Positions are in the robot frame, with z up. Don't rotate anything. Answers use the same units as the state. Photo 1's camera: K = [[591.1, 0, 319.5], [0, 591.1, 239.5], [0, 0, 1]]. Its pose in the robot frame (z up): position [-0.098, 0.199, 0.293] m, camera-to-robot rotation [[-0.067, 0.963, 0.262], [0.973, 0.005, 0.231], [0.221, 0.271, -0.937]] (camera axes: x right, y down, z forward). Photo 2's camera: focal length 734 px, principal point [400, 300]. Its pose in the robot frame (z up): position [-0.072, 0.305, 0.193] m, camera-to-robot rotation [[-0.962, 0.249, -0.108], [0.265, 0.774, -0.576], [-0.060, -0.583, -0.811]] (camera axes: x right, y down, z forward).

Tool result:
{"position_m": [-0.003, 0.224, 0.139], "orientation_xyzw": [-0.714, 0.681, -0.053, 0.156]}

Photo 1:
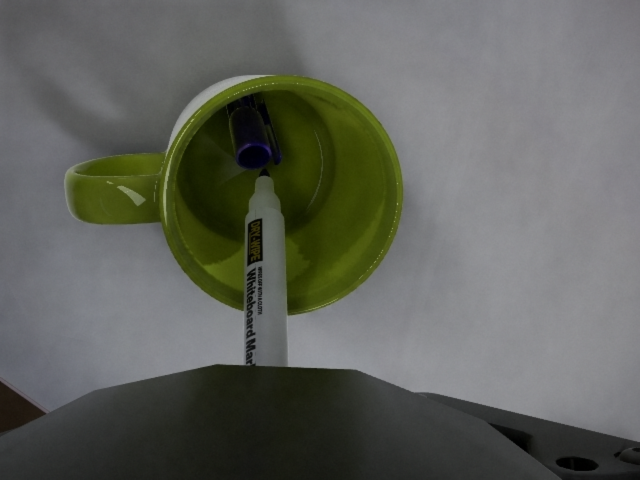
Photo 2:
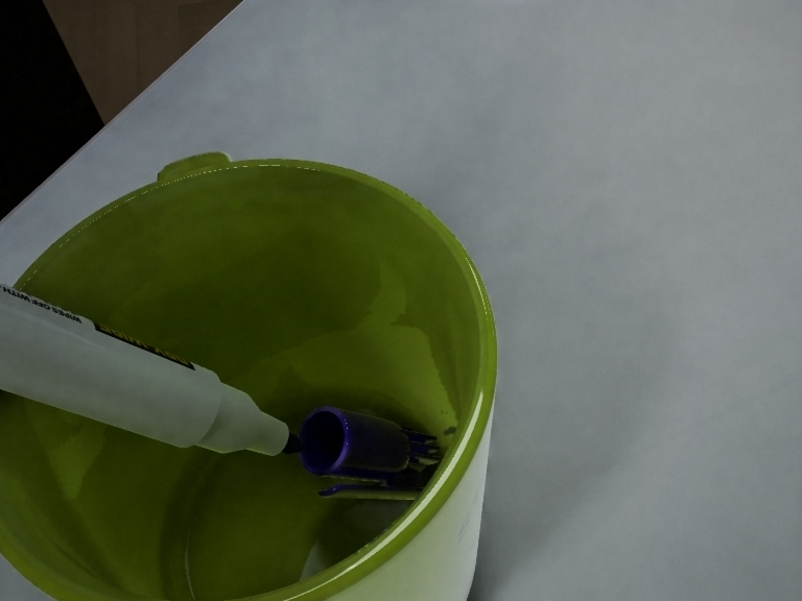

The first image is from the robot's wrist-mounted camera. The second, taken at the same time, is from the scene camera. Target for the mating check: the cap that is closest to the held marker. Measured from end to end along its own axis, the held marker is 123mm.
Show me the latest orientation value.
[-0.714, 0.681, -0.053, 0.156]
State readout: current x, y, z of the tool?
[-0.003, 0.224, 0.139]
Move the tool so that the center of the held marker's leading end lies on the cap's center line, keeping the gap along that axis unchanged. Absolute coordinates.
[-0.002, 0.221, 0.139]
